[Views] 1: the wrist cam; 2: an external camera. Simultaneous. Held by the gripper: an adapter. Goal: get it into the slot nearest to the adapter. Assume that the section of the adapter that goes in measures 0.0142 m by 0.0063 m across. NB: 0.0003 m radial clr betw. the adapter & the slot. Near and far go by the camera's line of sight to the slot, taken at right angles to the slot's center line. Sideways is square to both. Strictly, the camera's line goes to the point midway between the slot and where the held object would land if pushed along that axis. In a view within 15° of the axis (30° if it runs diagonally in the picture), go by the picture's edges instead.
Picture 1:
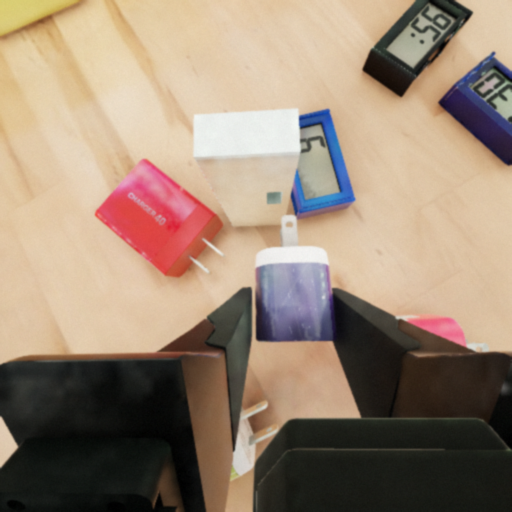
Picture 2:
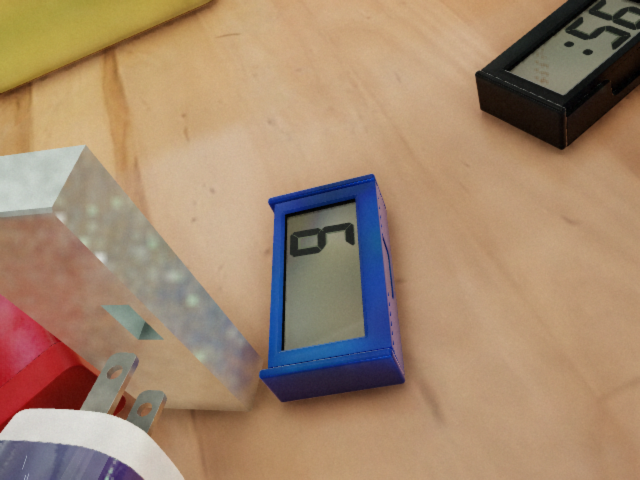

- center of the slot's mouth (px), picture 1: [274, 198]
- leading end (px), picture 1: [287, 221]
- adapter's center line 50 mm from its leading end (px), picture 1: [294, 337]
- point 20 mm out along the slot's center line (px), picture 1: [276, 241]
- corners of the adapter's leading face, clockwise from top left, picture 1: [281, 214], [295, 214], [292, 228], [279, 228]
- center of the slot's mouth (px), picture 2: [133, 323]
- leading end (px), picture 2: [141, 373]
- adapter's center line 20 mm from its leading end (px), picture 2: [94, 467]
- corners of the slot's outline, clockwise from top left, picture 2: [100, 305], [128, 304], [164, 339], [138, 339]
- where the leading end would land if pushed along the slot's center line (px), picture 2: [158, 325]
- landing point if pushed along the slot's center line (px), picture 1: [286, 198]

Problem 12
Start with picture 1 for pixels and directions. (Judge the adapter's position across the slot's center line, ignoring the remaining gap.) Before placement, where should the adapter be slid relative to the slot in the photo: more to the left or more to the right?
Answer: It should be slid more to the left.

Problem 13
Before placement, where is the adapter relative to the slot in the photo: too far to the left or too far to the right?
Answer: It's too far to the right.

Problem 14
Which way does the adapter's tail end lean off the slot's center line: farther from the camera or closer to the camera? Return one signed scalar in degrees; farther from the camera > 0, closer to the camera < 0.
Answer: -10

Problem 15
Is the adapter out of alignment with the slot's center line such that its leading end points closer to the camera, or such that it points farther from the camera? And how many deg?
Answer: farther, 10 deg

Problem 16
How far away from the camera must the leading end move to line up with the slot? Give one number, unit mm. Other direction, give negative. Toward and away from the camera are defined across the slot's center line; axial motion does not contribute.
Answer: -2

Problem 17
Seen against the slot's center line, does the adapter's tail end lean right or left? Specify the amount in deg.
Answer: 0 deg

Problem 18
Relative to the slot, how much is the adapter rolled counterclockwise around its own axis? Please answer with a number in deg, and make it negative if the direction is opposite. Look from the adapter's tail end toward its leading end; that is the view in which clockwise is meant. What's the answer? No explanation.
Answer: -1

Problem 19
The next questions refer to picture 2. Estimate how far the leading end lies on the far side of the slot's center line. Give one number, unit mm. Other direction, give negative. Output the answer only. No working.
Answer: -3

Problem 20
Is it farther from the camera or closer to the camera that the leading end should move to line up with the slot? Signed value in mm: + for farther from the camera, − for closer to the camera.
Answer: 3
